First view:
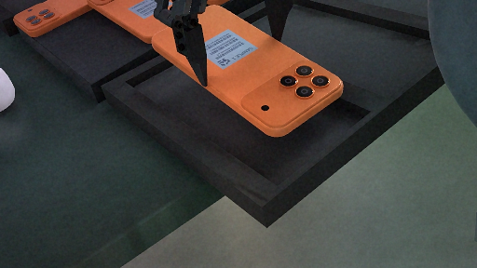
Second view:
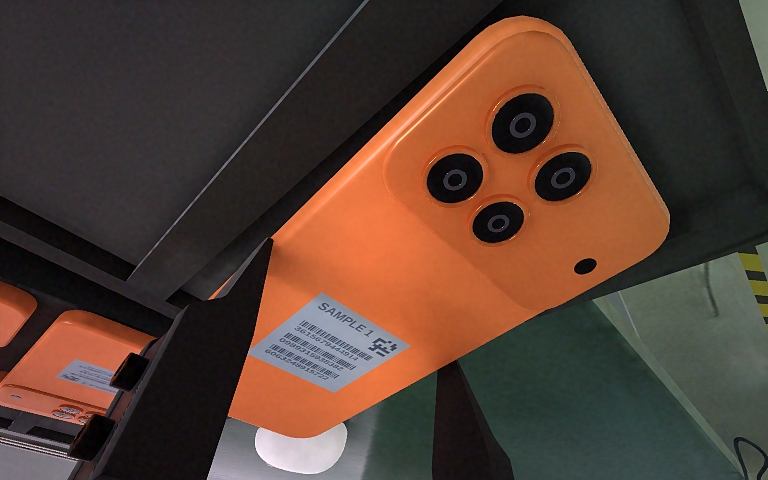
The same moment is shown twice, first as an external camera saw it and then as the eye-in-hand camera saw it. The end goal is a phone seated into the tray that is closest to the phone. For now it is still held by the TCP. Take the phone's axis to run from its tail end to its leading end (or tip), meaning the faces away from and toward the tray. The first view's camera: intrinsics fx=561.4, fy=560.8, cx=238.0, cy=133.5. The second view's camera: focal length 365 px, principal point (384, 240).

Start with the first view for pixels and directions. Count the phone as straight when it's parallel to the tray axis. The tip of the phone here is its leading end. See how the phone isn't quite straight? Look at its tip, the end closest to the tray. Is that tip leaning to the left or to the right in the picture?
Left
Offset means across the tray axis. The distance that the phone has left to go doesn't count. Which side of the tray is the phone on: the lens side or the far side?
the far side
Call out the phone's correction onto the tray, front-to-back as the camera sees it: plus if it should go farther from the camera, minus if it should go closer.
-1.9 mm
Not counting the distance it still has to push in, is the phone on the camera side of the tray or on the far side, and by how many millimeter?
On the far side, 1.9 mm.
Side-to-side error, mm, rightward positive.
11.9 mm
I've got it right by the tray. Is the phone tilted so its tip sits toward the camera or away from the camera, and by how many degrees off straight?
Tip away from the camera, 10°
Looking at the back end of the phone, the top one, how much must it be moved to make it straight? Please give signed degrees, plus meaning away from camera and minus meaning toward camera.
+10°
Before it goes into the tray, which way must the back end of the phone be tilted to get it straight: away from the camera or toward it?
The back end must be tilted 10° away from the camera.
